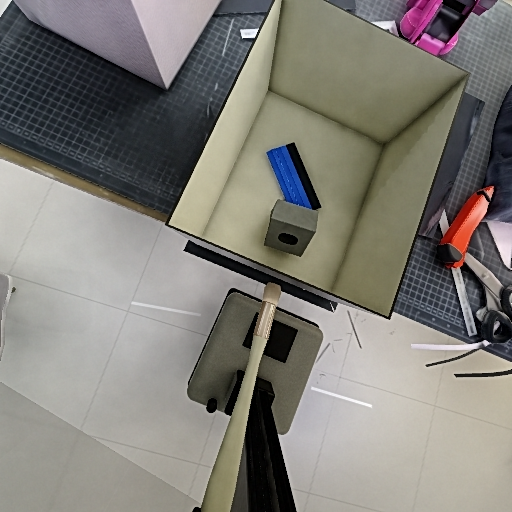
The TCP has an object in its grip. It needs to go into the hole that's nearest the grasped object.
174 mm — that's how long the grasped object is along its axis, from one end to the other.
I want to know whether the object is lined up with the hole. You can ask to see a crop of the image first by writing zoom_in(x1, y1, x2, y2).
zoom_in(220, 220, 370, 370)
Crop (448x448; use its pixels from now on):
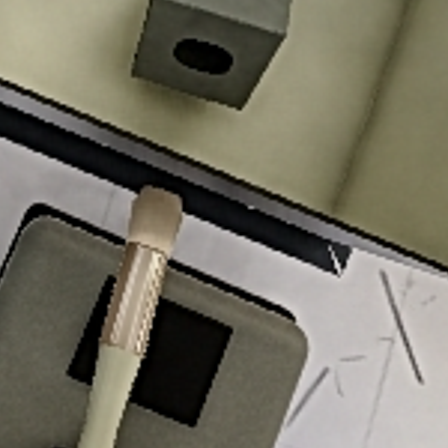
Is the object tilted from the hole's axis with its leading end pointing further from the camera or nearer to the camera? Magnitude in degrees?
Further, 1.7°
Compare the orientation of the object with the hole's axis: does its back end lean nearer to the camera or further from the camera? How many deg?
Nearer, 1.7°
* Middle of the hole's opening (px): (202, 57)
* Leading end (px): (161, 193)
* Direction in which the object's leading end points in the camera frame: [0.28, -0.74, 0.61]
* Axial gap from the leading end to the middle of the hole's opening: 59.0 mm
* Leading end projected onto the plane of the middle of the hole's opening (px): (196, 58)
